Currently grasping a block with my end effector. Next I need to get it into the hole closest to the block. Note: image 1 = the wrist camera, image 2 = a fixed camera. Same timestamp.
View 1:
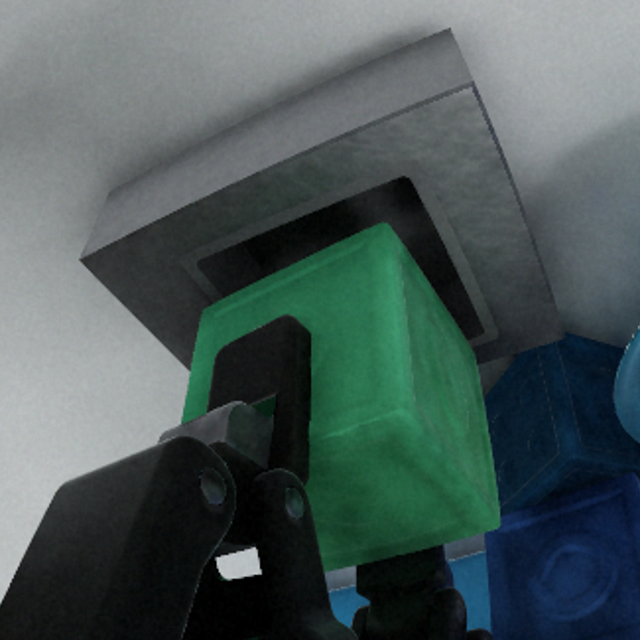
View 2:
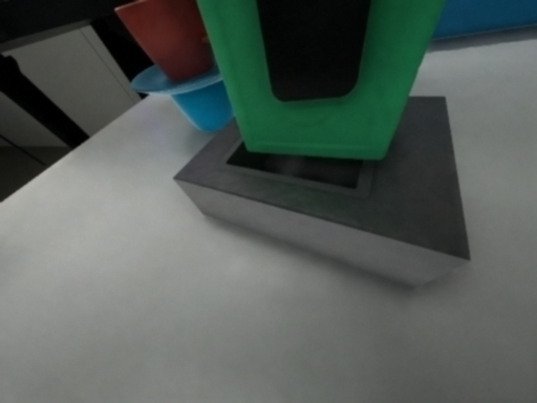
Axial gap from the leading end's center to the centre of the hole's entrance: 2.2 mm
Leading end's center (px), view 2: [318, 121]
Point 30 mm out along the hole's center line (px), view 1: [347, 393]
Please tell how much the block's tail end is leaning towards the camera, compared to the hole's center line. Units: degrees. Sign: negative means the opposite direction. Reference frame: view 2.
-1
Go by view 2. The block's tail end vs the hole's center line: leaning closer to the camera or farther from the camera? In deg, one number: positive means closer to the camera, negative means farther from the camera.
-1
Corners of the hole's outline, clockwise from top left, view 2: [273, 104], [378, 106], [359, 189], [224, 163]
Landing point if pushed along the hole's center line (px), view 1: [343, 323]
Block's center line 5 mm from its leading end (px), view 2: [318, 111]
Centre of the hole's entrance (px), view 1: [347, 299]
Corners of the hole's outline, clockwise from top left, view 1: [192, 262], [408, 173], [486, 334], [302, 390]
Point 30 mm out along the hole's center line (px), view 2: [301, 55]
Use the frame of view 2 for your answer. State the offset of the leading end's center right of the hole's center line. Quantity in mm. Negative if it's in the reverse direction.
+6.8
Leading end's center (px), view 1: [343, 330]
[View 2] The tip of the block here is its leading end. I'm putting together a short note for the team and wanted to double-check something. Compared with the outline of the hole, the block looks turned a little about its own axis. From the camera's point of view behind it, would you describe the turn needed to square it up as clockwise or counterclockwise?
Clockwise
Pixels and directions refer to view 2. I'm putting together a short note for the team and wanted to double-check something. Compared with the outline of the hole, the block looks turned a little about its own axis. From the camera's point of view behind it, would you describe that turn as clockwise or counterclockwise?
Counterclockwise
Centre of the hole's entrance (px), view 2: [303, 134]
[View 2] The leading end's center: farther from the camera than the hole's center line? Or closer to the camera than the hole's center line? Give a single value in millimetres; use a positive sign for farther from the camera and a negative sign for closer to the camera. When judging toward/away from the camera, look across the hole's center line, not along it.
+5.9
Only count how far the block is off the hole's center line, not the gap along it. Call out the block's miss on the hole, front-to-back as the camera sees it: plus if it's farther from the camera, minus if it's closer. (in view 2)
+5.9 mm
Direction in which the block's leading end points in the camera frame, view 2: [0.20, 0.62, 0.76]
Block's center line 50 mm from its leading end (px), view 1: [347, 500]
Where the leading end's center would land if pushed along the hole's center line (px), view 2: [318, 126]
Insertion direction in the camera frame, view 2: [0.18, 0.61, 0.78]
